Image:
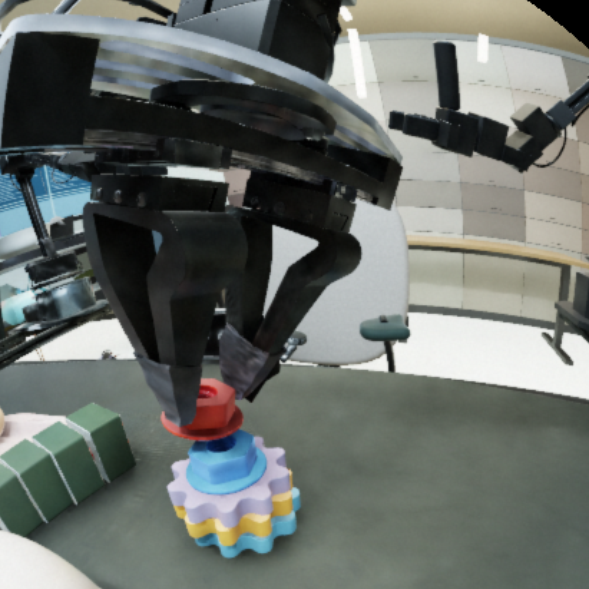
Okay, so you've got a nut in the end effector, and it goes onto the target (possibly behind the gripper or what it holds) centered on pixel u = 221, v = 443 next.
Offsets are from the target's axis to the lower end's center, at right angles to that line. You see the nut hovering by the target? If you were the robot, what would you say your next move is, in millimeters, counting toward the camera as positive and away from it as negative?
+12.7 mm

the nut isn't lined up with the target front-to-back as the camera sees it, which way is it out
back, away from the camera

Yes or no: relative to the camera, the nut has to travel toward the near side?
Yes

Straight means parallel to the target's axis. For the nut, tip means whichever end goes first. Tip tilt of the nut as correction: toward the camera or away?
As correction, the tip should be tilted 2.8° toward the camera.

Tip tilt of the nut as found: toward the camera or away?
As found, the tip is tilted 2.8° away from the camera.

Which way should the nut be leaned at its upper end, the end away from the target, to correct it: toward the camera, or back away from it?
Back away from it

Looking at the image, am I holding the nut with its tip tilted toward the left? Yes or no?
Yes

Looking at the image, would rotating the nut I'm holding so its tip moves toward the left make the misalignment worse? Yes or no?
Yes

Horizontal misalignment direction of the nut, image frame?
left

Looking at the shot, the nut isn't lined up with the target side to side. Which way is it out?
Left

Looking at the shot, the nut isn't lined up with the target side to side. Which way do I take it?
Right
